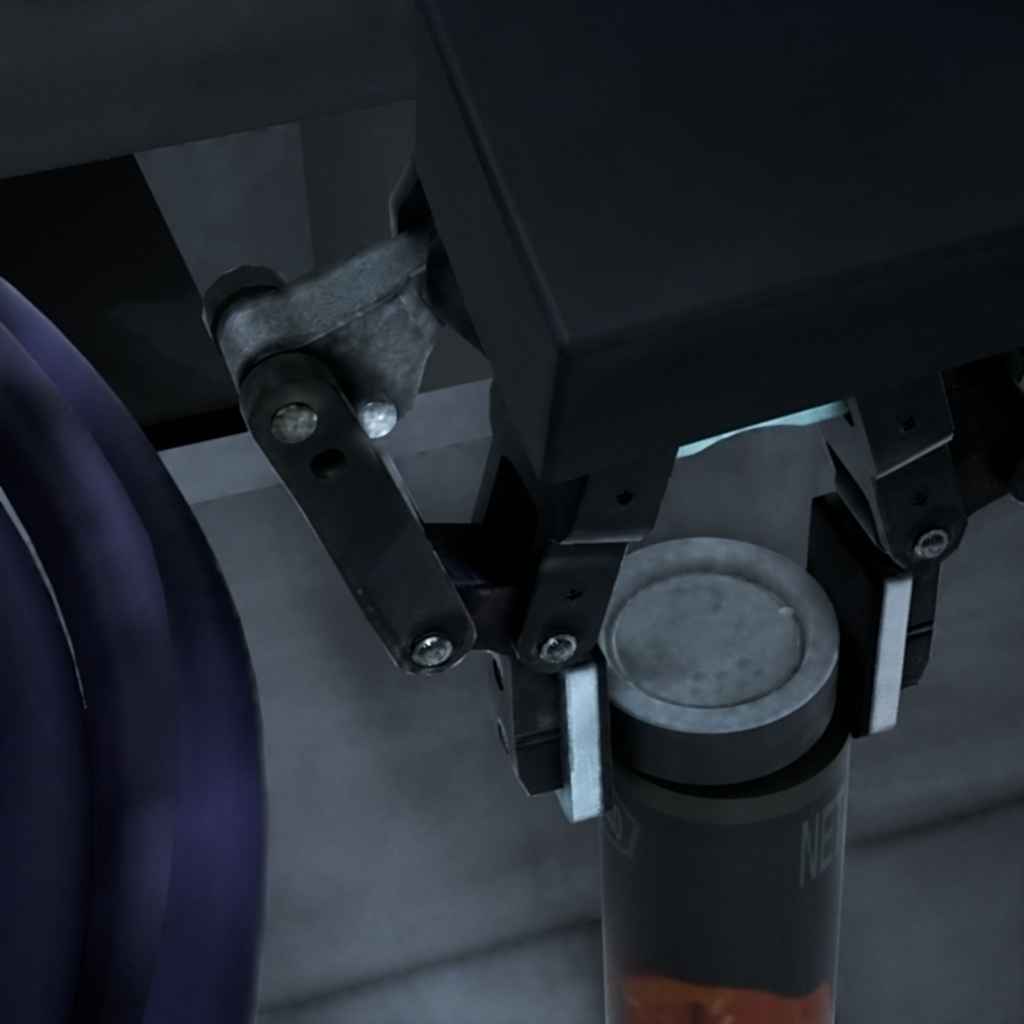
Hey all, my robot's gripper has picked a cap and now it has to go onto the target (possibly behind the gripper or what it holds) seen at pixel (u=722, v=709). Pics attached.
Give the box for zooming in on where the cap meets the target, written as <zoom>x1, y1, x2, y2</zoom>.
<zoom>460, 440, 930, 910</zoom>
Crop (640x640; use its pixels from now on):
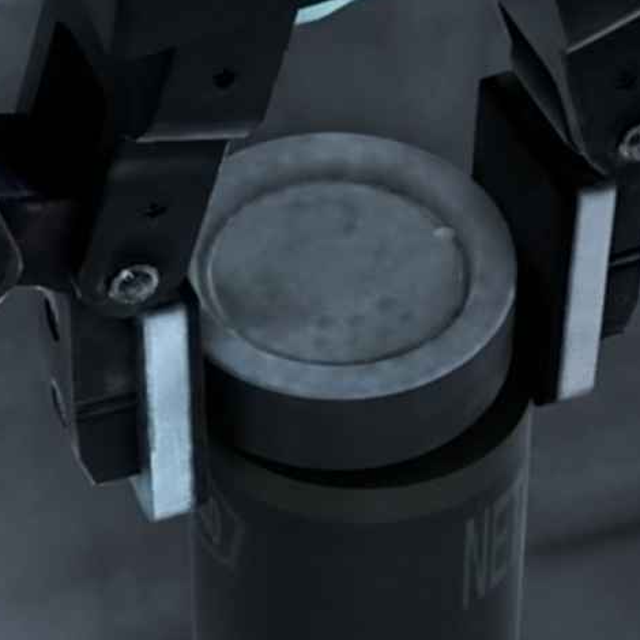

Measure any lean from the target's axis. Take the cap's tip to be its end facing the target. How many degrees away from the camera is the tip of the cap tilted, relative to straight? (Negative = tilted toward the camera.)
6.7°

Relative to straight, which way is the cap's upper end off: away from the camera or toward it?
Its upper end is off toward the camera.

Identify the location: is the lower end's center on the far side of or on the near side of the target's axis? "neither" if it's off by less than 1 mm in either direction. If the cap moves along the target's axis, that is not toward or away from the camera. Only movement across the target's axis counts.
neither

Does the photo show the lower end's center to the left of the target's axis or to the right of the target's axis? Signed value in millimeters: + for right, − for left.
-2.8

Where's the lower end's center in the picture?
(334, 333)

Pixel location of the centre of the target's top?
(357, 367)

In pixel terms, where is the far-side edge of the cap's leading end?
(337, 206)

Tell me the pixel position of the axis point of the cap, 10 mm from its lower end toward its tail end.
(335, 273)

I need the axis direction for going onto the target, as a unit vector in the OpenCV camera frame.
[0.04, 0.80, 0.60]

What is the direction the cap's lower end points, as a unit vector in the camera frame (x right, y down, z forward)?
[0.05, 0.72, 0.69]

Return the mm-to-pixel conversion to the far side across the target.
5.8

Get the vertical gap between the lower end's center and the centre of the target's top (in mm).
5.8

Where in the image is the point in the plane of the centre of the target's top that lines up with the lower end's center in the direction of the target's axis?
(333, 370)

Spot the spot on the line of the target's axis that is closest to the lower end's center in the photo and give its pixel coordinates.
(358, 329)

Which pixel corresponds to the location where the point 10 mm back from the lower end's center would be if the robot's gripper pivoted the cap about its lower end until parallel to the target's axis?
(335, 266)

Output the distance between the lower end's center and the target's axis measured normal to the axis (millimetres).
2.9
